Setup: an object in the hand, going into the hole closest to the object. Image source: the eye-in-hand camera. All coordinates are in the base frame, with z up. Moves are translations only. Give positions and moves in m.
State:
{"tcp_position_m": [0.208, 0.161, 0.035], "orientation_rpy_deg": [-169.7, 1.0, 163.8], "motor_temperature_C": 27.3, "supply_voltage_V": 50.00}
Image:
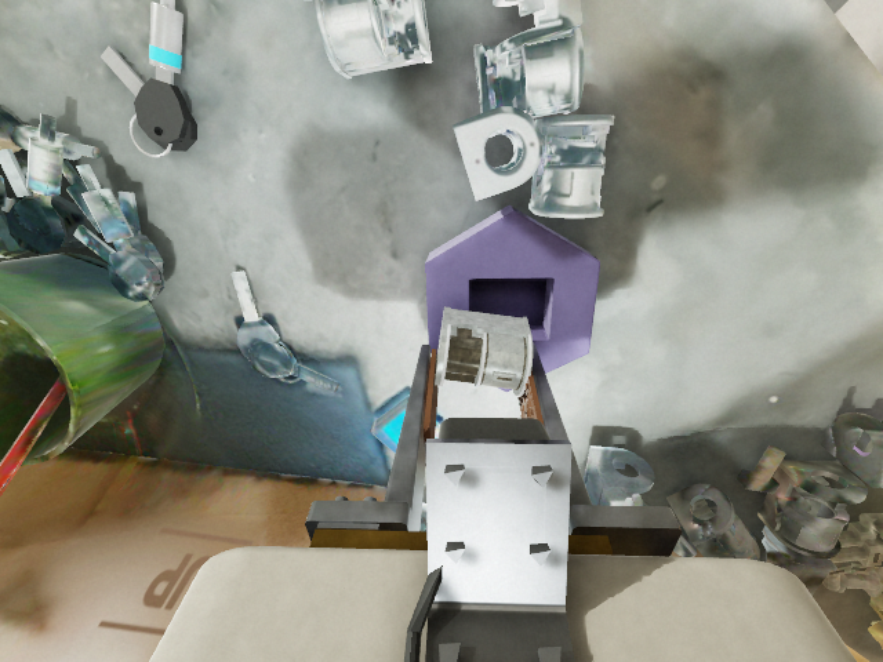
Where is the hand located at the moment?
[0.208, 0.161, 0.035]

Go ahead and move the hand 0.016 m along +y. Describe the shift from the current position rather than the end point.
[0.000, 0.016, 0.000]
